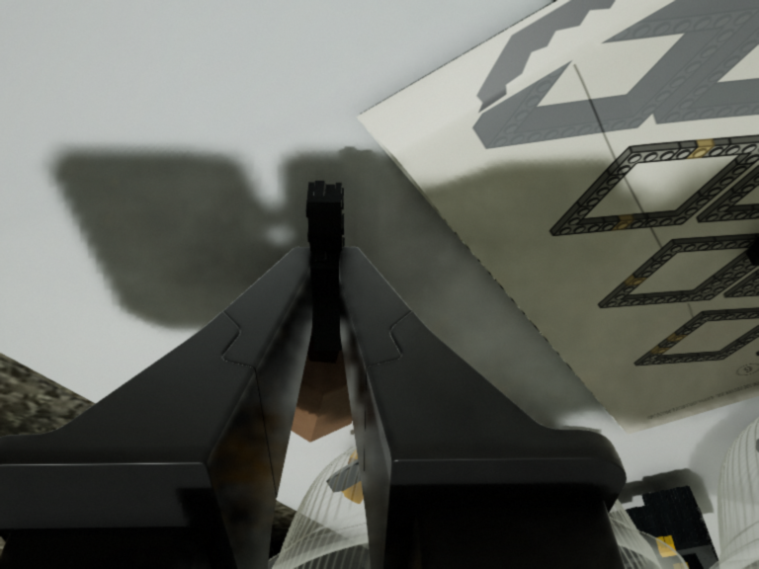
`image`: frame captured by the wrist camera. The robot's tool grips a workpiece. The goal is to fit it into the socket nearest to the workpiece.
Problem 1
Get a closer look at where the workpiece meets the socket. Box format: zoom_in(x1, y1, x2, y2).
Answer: zoom_in(260, 240, 430, 410)
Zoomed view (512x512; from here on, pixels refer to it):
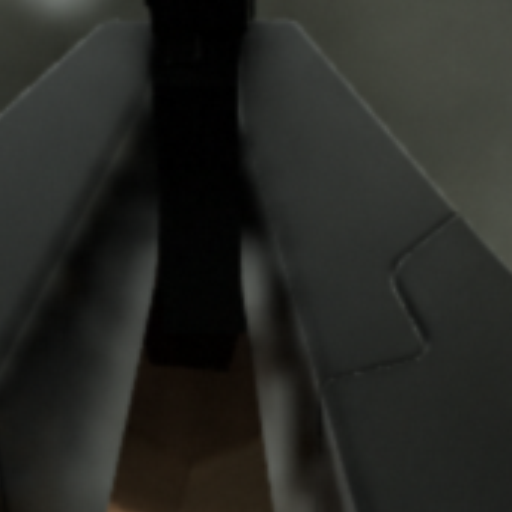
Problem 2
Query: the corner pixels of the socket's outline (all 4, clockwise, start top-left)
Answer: (147,287), (249,297), (248,373), (142,363)
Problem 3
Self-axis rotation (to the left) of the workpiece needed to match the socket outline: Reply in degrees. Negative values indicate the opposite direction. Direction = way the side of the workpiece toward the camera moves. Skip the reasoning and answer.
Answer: -1
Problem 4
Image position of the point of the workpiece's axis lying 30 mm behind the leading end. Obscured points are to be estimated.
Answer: (197,33)
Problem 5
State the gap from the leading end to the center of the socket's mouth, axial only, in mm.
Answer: 6.5 mm
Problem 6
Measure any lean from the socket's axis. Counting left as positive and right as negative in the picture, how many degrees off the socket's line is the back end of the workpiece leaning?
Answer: 11°
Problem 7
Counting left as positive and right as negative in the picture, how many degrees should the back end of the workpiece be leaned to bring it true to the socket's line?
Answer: -11°
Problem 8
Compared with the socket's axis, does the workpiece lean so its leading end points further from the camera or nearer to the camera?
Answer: Nearer
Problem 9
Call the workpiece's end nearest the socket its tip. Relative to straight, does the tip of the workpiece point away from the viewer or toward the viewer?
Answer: toward
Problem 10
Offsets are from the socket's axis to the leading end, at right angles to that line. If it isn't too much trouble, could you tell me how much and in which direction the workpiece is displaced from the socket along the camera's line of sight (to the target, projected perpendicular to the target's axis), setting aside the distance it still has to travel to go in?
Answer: 1.7 mm toward the camera
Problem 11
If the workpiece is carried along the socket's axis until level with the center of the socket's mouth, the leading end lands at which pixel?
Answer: (197,346)
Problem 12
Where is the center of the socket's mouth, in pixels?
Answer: (197,330)
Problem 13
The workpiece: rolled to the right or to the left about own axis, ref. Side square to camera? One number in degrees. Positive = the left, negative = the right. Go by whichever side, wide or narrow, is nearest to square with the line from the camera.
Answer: 4
